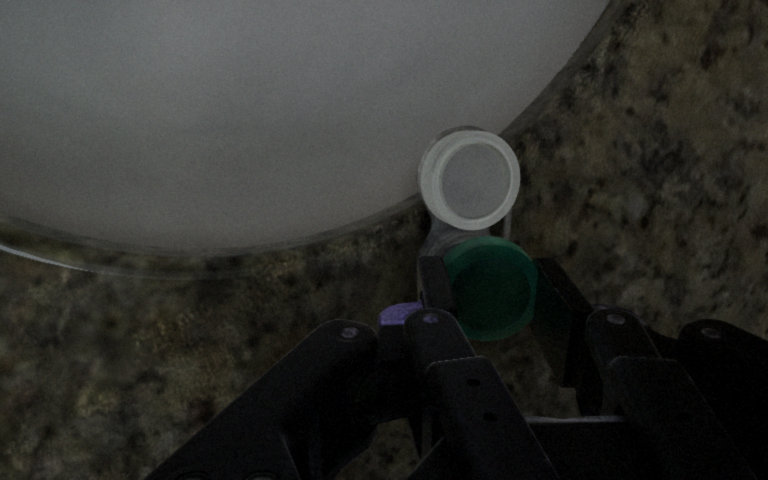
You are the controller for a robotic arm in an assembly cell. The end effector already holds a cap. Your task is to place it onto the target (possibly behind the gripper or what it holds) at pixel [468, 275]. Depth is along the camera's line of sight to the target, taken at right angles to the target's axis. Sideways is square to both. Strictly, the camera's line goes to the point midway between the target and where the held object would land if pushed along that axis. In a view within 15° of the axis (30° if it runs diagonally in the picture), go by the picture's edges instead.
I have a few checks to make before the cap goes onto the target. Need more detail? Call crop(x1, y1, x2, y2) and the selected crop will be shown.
crop(420, 210, 570, 360)
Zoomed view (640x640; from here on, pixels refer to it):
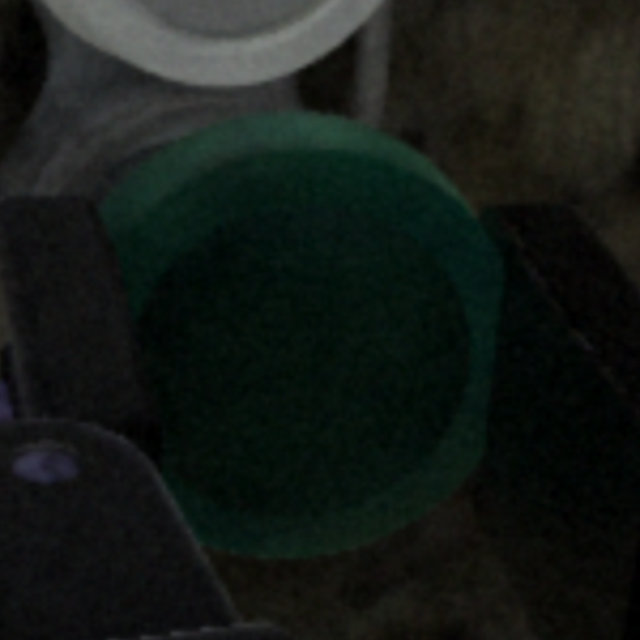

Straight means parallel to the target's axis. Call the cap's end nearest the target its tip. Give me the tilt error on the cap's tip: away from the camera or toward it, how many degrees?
Away from the camera, 10°

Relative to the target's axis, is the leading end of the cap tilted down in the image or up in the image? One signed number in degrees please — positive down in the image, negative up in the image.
-15
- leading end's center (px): [275, 311]
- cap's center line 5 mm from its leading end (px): [288, 340]
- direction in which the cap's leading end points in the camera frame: [-0.01, -0.33, 0.94]
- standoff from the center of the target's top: 10.3 mm
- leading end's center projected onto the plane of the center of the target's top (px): [212, 273]
